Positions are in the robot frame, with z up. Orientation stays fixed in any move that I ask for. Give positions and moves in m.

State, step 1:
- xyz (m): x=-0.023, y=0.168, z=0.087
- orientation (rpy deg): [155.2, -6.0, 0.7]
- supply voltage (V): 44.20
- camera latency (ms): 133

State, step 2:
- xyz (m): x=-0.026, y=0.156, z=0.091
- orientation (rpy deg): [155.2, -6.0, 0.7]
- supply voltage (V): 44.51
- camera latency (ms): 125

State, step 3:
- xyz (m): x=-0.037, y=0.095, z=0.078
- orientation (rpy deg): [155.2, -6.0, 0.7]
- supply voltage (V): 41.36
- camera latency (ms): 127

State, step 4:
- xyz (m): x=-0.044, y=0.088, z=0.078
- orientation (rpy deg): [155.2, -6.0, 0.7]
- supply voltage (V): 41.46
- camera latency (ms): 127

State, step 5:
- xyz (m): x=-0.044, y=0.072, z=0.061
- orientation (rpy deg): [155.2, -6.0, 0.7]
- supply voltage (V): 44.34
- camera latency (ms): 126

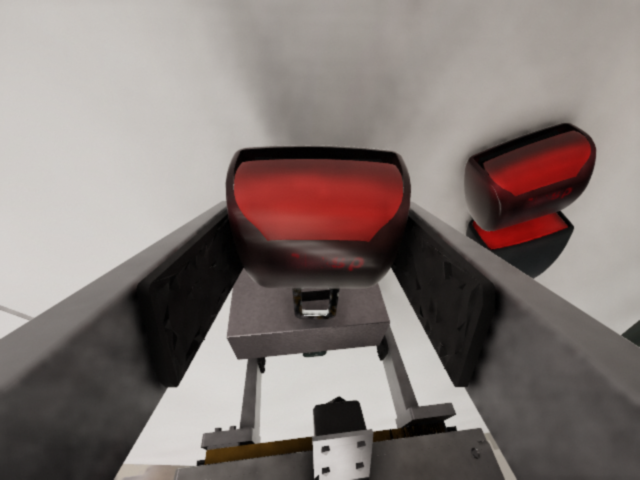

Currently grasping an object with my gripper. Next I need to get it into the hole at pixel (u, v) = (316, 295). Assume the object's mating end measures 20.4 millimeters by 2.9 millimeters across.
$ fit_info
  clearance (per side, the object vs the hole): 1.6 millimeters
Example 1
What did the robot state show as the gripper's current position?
x=-0.044, y=0.072, z=0.061
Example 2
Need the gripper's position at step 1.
x=-0.023, y=0.168, z=0.087
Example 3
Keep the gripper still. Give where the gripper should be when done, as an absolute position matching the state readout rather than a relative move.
x=-0.044, y=0.072, z=0.061
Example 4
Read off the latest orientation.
[155.2, -6.0, 0.7]
